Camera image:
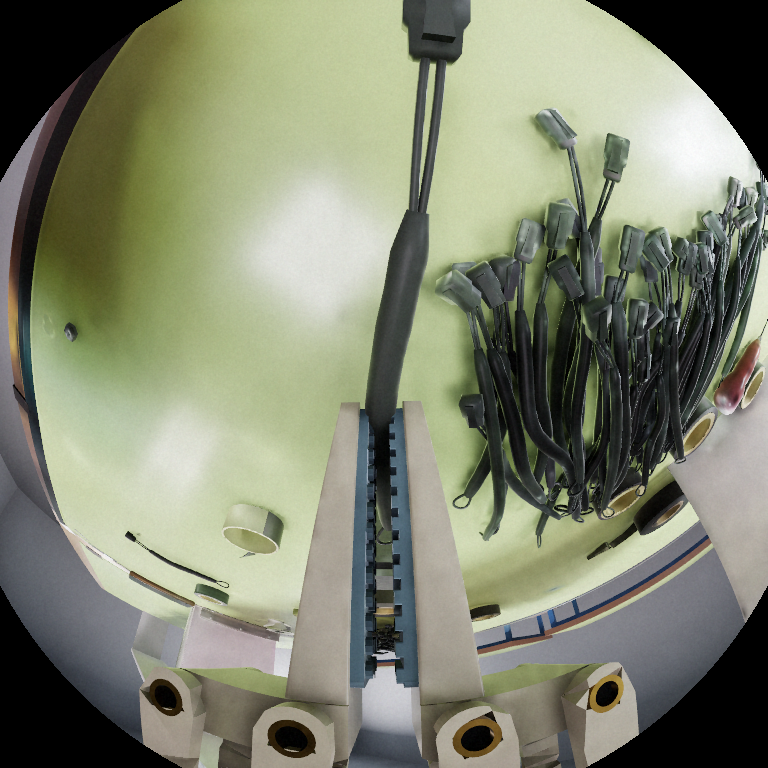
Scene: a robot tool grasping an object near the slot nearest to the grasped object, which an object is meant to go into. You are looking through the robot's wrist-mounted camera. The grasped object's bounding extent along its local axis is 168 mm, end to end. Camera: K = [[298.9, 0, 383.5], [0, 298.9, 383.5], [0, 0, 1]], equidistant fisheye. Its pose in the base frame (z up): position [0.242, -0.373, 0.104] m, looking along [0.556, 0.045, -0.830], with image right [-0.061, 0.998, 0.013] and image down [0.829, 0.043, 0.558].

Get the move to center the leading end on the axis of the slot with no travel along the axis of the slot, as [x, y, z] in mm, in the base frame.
[0.0, -0.5, 6.0]

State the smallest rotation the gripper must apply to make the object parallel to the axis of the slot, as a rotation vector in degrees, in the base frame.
[0, -6, -1]

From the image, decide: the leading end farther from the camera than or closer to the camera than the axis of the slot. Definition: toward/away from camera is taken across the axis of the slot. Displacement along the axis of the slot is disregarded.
farther

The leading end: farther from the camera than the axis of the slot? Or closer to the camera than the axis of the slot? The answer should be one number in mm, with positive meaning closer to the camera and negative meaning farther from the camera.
-6

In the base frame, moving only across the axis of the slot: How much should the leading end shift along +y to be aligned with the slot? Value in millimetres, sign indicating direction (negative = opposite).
-1

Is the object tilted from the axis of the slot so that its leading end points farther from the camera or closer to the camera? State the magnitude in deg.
6.3° farther

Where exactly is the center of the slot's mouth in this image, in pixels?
x=383, y=565

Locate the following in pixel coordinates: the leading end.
x=385, y=543

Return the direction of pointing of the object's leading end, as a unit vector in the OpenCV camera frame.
[-0.02, 0.76, 0.64]

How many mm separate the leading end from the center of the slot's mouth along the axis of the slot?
13 mm

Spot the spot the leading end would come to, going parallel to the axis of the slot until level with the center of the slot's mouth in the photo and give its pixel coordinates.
x=384, y=554

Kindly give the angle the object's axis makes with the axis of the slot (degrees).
6.3
